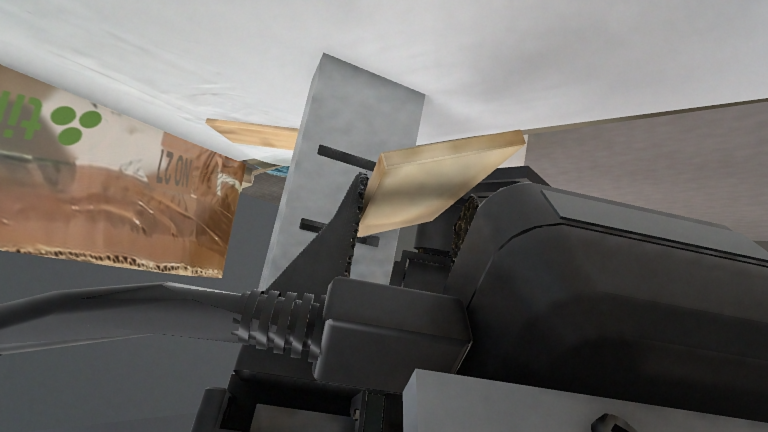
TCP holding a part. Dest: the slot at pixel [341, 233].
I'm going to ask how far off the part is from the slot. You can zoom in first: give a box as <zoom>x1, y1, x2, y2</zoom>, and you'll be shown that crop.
<zoom>240, 0, 660, 420</zoom>
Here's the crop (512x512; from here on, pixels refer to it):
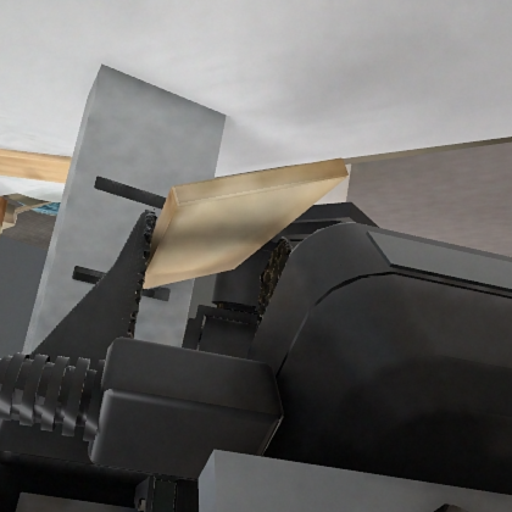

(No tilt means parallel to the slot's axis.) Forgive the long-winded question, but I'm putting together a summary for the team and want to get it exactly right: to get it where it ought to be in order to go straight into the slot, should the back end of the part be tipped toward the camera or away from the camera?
Away

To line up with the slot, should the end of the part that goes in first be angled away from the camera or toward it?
toward

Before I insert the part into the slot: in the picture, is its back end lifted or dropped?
Lifted

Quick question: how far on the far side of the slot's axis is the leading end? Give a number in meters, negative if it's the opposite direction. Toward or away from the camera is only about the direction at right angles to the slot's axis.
0.0246

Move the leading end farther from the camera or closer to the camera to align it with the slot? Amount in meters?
closer, 0.0246 m

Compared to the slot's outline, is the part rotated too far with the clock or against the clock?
against

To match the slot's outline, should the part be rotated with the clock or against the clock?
with

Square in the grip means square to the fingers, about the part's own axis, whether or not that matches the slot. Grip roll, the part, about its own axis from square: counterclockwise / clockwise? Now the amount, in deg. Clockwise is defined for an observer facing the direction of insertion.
counterclockwise, 24°

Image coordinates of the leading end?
[185, 273]

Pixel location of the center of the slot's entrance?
[123, 284]

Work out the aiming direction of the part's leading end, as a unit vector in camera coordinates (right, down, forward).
[-0.18, 0.26, 0.95]

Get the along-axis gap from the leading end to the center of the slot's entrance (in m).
0.0180 m

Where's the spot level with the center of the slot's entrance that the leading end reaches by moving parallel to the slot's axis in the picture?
[171, 276]

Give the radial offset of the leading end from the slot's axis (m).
0.0247 m
